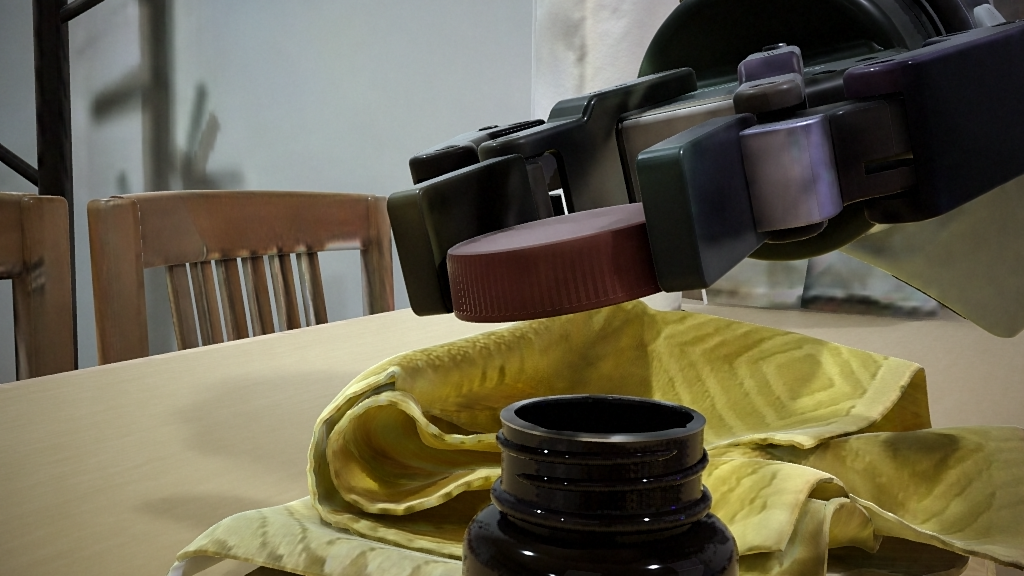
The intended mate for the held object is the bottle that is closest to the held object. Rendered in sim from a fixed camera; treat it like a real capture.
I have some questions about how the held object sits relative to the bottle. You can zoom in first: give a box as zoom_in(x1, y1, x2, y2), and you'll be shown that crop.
zoom_in(410, 80, 880, 550)
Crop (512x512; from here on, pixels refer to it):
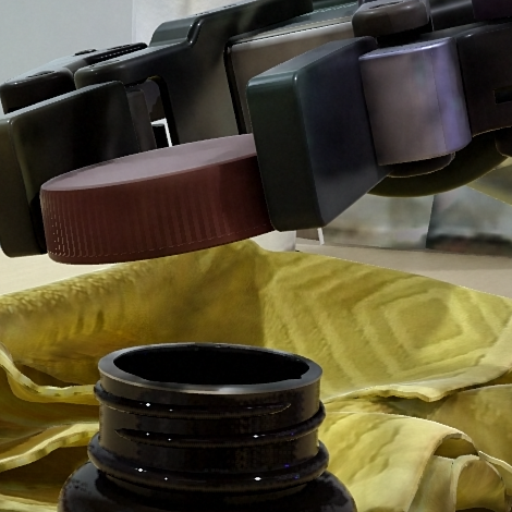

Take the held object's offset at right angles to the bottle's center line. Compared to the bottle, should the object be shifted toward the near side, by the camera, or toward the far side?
Toward the far side, 4.7 mm.

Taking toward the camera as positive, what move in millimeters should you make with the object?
-4.7 mm

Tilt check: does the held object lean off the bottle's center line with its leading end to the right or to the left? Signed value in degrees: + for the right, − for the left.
12

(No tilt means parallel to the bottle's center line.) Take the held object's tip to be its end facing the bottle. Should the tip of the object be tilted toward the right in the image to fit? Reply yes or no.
no
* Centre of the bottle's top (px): [209, 363]
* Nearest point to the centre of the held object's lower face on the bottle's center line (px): [213, 226]
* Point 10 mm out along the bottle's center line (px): [211, 300]
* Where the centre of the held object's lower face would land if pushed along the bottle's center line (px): [180, 369]

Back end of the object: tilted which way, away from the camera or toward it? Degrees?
Toward the camera, 4°

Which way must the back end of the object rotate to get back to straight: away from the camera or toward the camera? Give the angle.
Away from the camera, 4°

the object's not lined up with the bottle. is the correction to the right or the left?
to the right

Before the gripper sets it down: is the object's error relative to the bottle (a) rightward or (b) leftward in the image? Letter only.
b
